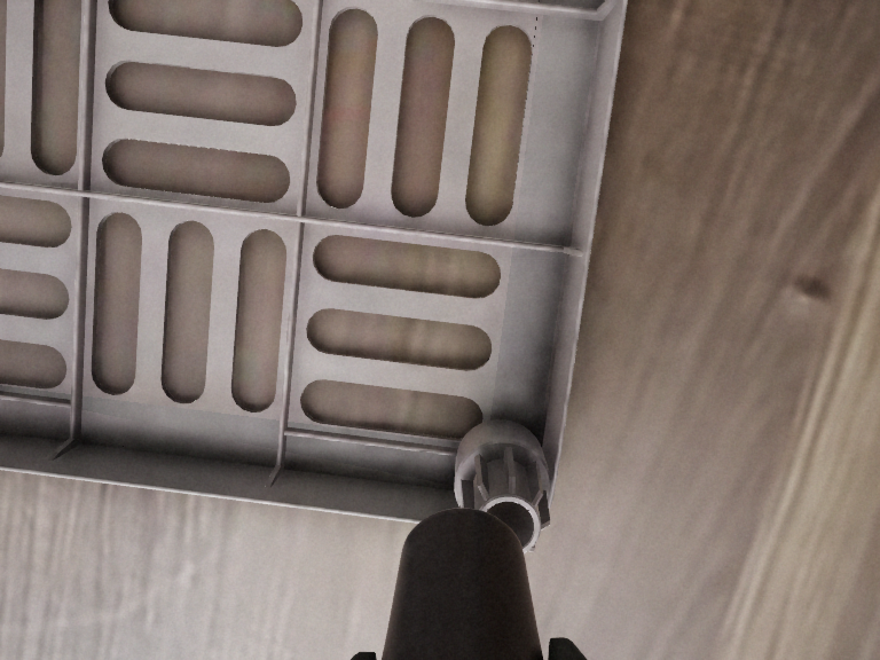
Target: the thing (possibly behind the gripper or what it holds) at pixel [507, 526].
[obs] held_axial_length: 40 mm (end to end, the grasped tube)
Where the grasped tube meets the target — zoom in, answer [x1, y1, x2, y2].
[300, 360, 600, 660]
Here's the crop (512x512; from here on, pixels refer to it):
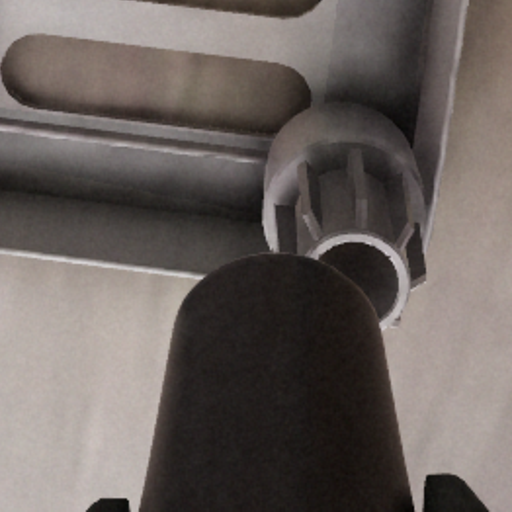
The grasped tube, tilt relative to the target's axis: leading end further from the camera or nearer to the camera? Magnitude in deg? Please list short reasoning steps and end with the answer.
Leading end at (276, 332)
20 mm back along its center line: (276, 477)
If it were straight, that would be at (275, 435)
The difference has a component of 44.4 px further from the camera
At about 10.03 px/mm, that's 44.4 / 10.03 = 4.4 mm
Its tail end leans asin(4.4 / 20) = 13° that way, so its leading end points nearer to the camera
So: nearer, 13°
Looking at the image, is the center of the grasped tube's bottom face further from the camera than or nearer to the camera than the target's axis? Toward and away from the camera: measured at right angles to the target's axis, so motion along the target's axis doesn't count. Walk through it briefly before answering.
Leading end at (276, 332), target at (353, 284)
Gap along the axis ≈ 18.8 mm
Pushed straight on, it lands at (277, 261)
Its miss has a component of 26.6 px nearer to the camera
Scale that way ≈ 7.57 px/mm
Offset = 26.6 / 7.57 = 3.5 mm
So: nearer
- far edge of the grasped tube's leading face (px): (283, 414)
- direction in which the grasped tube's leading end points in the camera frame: [0.03, -0.36, 0.93]
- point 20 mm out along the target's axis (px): (364, 364)
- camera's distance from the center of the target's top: 15.0 cm
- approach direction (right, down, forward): [0.04, -0.14, 0.99]
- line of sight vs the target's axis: 25°
